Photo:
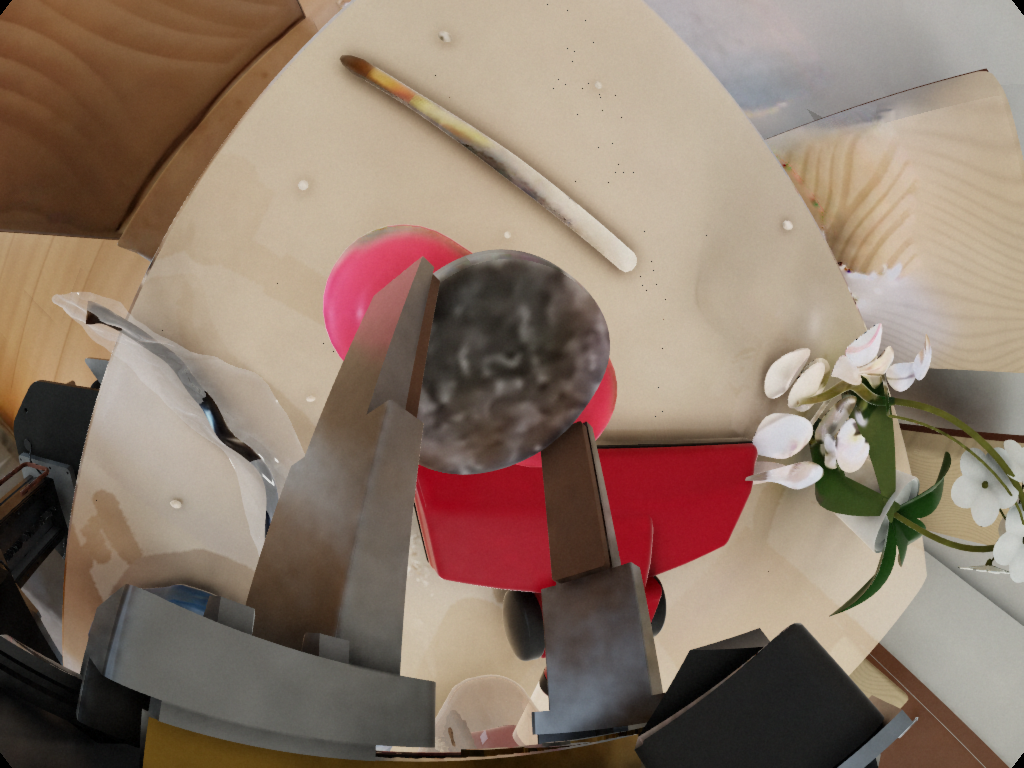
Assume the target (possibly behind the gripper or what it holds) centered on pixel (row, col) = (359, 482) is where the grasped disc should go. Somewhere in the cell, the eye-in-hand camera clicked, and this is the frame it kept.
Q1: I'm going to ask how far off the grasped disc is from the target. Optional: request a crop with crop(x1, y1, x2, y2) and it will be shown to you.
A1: crop(210, 0, 810, 600)
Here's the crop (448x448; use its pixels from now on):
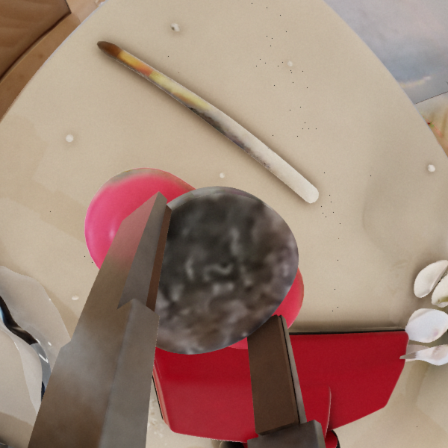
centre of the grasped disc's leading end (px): (209, 275)
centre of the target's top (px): (203, 268)
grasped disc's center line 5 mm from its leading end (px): (213, 281)
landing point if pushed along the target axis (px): (204, 268)
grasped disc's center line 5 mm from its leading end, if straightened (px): (212, 278)

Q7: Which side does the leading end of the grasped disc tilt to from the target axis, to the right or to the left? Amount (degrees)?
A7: 5° left

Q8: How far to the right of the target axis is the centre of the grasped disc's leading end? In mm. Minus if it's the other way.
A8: 0.4

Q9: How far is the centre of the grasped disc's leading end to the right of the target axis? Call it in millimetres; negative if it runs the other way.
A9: 0.4

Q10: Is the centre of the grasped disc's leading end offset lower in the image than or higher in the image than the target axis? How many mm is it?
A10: 0.1 mm higher

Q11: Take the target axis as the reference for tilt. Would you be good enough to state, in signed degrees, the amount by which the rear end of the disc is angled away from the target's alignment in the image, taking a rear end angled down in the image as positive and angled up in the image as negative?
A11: +14°
